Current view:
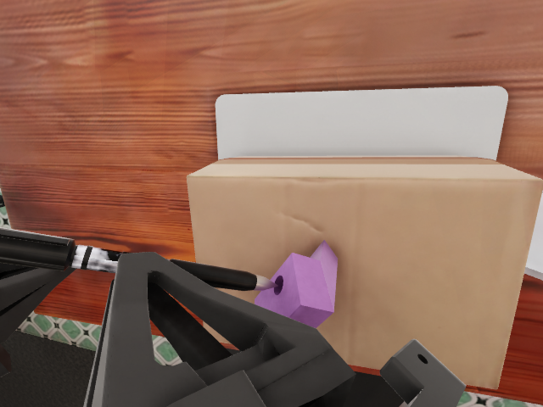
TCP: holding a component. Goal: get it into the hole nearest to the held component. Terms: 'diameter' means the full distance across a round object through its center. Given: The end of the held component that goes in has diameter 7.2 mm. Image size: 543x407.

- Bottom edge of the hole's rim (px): [276, 295]
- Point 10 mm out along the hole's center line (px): [261, 281]

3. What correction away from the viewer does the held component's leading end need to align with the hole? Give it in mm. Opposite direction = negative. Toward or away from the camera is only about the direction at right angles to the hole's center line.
3.8

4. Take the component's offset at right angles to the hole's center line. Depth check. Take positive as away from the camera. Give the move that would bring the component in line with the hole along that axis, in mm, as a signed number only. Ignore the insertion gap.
+3.8
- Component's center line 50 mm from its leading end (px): [184, 272]

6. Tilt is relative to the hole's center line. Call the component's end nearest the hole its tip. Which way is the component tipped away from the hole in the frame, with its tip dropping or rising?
rising

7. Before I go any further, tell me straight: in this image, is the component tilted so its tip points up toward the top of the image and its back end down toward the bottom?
Yes
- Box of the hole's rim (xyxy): [273, 275, 283, 295]
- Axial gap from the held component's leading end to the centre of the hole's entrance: 1.6 mm

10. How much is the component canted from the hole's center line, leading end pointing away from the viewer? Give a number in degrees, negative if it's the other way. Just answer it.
4

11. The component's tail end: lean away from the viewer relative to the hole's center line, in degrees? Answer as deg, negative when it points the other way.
-4
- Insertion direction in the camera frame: [0.88, 0.31, 0.35]
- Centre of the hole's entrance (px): [278, 285]
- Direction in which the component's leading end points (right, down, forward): [0.87, 0.25, 0.44]
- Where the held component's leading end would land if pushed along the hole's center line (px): [281, 286]
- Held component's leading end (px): [278, 285]
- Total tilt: 6°
